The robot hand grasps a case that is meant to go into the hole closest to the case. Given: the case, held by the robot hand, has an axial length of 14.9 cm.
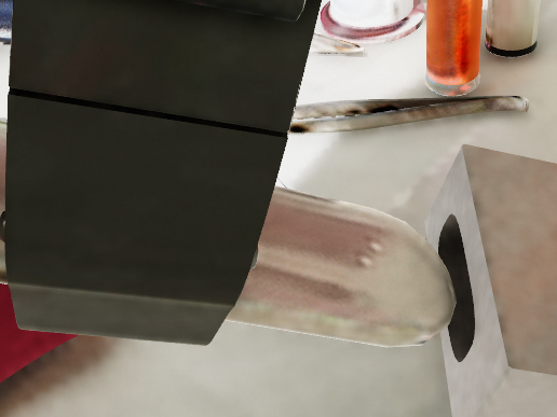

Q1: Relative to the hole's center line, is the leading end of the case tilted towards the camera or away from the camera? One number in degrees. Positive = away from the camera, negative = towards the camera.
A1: 11

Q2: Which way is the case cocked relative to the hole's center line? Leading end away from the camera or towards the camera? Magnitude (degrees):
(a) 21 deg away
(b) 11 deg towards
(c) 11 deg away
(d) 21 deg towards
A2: c

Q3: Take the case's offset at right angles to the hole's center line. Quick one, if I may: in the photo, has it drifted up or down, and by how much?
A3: Down, 1.1 mm

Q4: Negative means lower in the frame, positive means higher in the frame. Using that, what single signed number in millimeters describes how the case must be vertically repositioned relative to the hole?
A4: +1.1 mm

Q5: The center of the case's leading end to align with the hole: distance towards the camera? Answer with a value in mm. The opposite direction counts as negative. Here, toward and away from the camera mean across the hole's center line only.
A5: -1.4

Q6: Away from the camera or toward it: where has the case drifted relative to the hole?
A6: Toward it

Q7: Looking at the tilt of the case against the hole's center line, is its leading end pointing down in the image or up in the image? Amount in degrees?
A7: down, 1 deg

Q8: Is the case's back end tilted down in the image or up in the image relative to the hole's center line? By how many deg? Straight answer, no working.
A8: up, 1 deg

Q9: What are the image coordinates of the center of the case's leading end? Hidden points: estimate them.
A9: [448, 287]

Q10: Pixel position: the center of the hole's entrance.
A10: [455, 283]

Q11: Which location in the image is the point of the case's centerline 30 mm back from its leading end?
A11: [318, 261]

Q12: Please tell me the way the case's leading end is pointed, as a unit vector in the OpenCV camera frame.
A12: [0.91, 0.21, 0.36]

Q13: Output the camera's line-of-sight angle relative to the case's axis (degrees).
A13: 59 deg

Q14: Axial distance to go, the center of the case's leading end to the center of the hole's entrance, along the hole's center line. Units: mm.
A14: 1.7 mm

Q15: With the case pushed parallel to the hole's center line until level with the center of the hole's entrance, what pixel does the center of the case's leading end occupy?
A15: [456, 289]

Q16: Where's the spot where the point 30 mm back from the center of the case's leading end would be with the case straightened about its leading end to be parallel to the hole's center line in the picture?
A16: [310, 263]

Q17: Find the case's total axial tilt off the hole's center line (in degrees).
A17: 11 deg
